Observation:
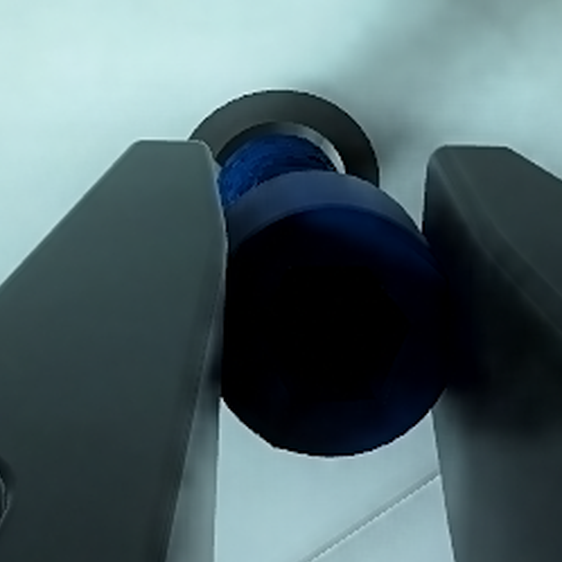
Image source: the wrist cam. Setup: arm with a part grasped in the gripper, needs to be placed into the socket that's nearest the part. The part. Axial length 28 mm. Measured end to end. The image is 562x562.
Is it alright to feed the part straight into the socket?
No. Swing the part's tail end 2 deg to the left and 12 deg further from the camera, pivoting on its leading end. Then push it straight in.
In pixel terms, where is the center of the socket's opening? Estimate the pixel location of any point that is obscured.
[277, 185]
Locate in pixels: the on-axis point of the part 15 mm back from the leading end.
[303, 259]
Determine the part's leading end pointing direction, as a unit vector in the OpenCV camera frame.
[0.00, -0.04, 1.00]
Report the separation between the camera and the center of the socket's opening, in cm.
13.1 cm
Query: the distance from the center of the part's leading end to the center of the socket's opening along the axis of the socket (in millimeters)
1.7 mm
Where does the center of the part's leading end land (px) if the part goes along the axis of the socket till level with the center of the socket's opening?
[275, 183]
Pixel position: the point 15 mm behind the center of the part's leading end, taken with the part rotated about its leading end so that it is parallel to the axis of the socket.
[303, 315]
